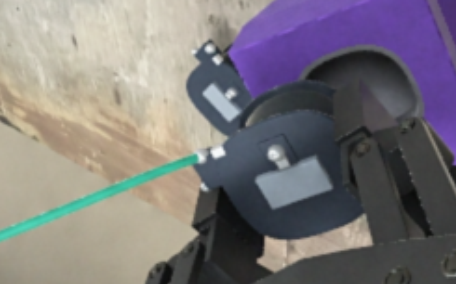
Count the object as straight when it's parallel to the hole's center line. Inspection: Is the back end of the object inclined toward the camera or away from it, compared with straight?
The back end is inclined 1.6° toward the camera.
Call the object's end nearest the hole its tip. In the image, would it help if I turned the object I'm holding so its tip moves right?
Yes
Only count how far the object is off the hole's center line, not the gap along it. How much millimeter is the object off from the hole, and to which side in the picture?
13.7 mm to the left
